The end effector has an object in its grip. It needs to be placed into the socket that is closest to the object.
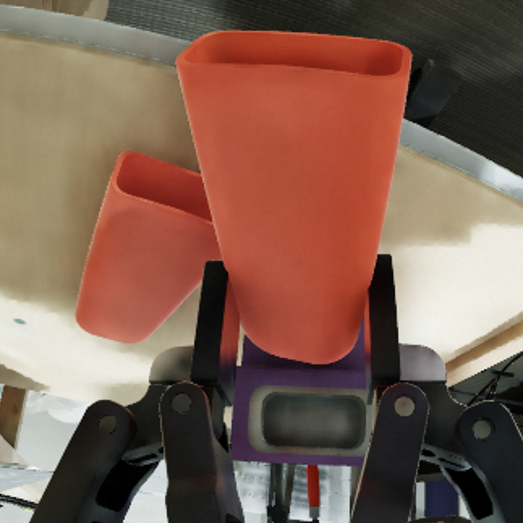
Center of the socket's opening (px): (313, 420)
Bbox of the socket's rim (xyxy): [259, 391, 366, 450]
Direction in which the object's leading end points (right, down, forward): [0.06, 0.56, 0.82]
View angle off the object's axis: 34°

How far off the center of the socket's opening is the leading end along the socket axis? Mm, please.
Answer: Unclear from nearly end-on: probably 9 to 29 mm. A look from the side would settle it.
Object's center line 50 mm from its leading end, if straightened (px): (304, 303)
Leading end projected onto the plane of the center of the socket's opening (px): (300, 353)

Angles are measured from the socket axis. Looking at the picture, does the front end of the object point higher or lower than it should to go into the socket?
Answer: lower

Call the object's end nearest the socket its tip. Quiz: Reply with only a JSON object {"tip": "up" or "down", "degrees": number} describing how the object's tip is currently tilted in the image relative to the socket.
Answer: {"tip": "down", "degrees": 22}

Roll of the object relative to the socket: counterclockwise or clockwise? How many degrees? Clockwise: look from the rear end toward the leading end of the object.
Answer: Clockwise, 12°

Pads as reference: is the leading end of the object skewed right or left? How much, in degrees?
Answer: Left, 3°

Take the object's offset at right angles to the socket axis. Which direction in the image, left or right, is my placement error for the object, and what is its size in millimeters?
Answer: Left, 5 mm

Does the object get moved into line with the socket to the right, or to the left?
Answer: right

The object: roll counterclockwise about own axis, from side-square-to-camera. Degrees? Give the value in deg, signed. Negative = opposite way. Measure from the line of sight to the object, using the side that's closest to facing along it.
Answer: -14

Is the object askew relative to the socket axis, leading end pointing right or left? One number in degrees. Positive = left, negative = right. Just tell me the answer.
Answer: -1

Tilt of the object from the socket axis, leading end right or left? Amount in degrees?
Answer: Right, 1°

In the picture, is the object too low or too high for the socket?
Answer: It's too high in the picture.

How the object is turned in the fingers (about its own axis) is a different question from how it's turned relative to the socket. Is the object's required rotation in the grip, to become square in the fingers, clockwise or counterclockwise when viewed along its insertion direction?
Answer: Counterclockwise

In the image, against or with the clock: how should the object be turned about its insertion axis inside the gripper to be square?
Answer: against the clock
